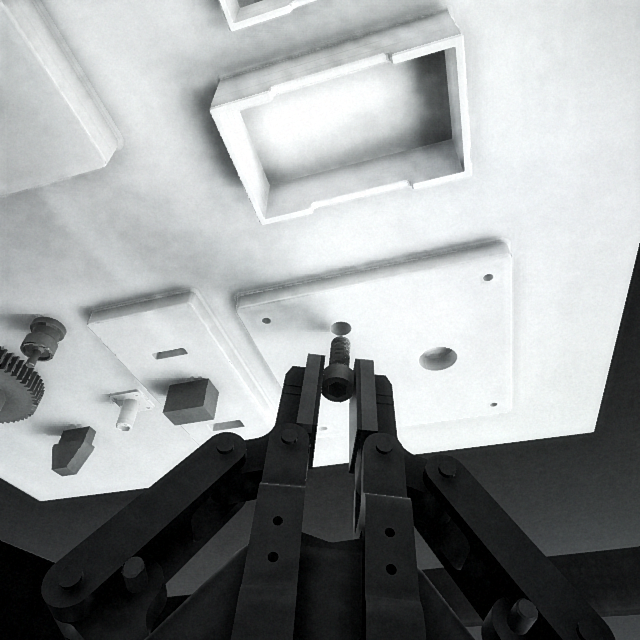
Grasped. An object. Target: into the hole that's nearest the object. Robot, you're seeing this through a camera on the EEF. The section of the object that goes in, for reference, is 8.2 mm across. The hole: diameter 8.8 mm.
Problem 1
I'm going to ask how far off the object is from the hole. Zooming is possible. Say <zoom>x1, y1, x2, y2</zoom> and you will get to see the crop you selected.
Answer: <zoom>250, 280, 380, 410</zoom>
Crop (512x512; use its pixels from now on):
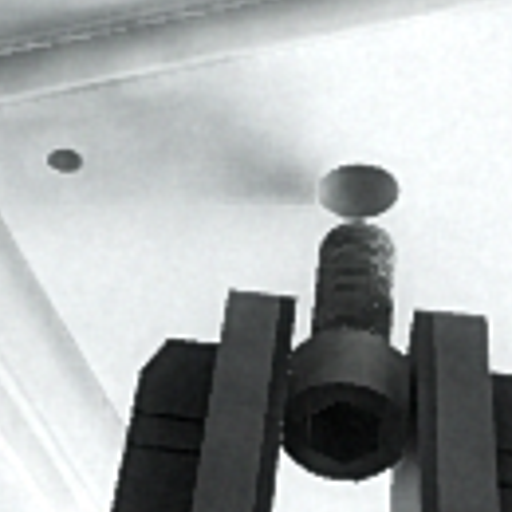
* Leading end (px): (357, 251)
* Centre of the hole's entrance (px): (357, 192)
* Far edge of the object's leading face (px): (358, 282)
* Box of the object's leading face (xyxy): [319, 220, 396, 282]
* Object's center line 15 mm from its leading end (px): (350, 343)
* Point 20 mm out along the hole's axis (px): (362, 338)
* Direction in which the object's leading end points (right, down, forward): [0.08, -0.56, 0.82]
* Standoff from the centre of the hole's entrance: 0.83 cm
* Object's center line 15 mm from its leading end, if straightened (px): (360, 365)
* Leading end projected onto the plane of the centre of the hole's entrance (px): (356, 193)

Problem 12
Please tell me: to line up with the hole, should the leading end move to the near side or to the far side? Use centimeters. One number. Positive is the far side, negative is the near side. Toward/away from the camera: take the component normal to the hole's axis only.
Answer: -0.02

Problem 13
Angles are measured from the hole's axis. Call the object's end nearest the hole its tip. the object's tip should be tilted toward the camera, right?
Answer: yes
